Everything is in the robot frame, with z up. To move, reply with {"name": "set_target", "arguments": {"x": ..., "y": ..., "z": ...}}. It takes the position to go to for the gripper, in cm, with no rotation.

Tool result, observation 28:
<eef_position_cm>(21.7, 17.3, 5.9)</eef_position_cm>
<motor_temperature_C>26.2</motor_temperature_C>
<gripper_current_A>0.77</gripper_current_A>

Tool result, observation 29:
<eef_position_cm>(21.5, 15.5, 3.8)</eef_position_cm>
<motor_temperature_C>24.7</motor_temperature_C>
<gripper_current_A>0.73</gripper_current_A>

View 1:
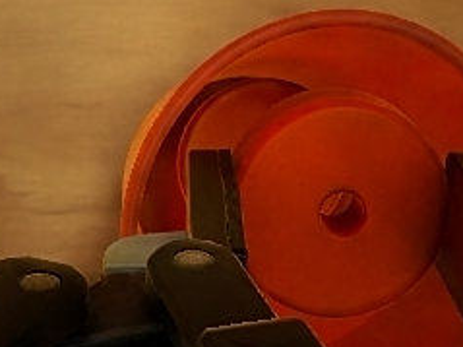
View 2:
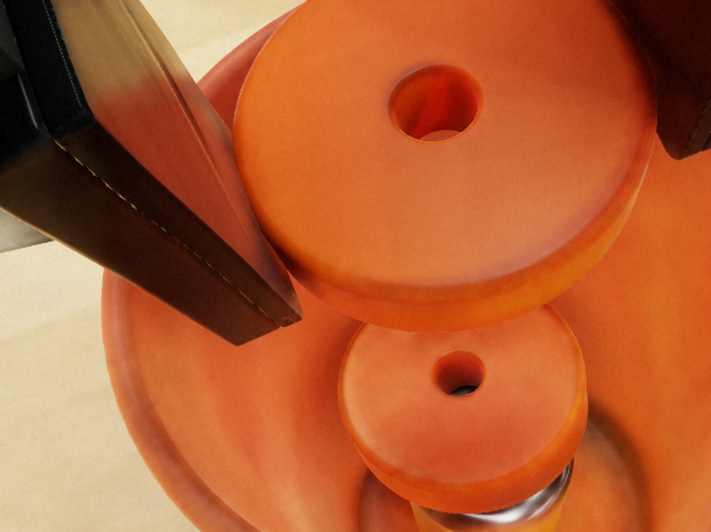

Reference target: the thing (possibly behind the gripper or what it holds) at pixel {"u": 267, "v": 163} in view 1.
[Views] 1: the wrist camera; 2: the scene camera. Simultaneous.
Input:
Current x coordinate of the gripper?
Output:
21.5
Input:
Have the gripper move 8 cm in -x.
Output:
{"name": "set_target", "arguments": {"x": 13.5, "y": 15.5, "z": 3.8}}
